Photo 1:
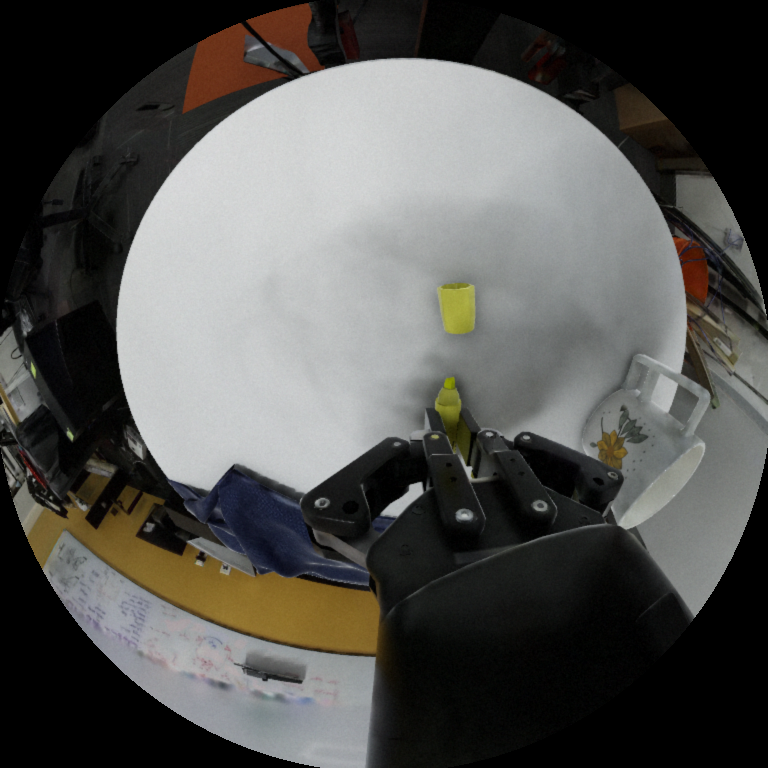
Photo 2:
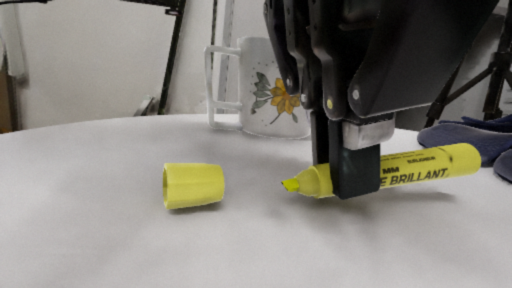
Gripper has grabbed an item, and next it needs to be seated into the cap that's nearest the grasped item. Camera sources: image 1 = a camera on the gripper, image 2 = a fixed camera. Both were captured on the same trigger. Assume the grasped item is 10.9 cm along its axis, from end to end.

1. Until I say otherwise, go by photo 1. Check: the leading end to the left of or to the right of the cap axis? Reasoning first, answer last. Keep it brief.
Leading end at [450, 376], cap at [459, 328]
Gap along the axis ≈ 29.1 mm
Pushed straight in, it lands at [447, 329]
Its miss has a component of 12.2 px left
Scale that way ≈ 1.84 px/mm
Offset = 12.2 / 1.84 = 6.6 mm
Answer: left
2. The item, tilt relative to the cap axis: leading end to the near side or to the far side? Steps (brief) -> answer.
Leading end at [450, 376]
30 mm back along its center line: [447, 420]
If it were straight, that would be at [452, 416]
The difference has a component of 5.0 px to the near side
At about 0.99 px/mm, that's 5.0 / 0.99 = 5.1 mm
Its rear end leans asin(5.1 / 30) = 10° that way, so its leading end points to the far side
Answer: far side
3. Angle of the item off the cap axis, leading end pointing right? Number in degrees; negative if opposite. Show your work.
Leading end at [450, 376]
30 mm back along its center line: [447, 420]
If it were straight, that would be at [452, 416]
The difference has a component of 5.3 px left
At about 1.55 px/mm, that's 5.3 / 1.55 = 3.4 mm
Its rear end leans asin(3.4 / 30) = 7° that way, so its leading end points right
Answer: 7
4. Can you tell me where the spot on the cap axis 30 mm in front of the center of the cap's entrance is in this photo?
[462, 376]
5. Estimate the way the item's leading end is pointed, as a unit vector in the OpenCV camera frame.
[-0.03, -0.92, -0.38]
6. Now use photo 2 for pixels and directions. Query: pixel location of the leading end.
[282, 185]
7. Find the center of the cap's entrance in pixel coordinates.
[218, 182]
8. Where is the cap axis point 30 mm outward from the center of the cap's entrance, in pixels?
[277, 179]
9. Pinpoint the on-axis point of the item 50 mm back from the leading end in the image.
[374, 171]
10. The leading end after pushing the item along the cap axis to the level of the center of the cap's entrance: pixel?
[223, 189]
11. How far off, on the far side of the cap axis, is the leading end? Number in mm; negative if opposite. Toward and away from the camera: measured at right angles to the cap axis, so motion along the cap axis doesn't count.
-5.8
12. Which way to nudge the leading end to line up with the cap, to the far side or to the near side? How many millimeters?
far side, 5.8 mm
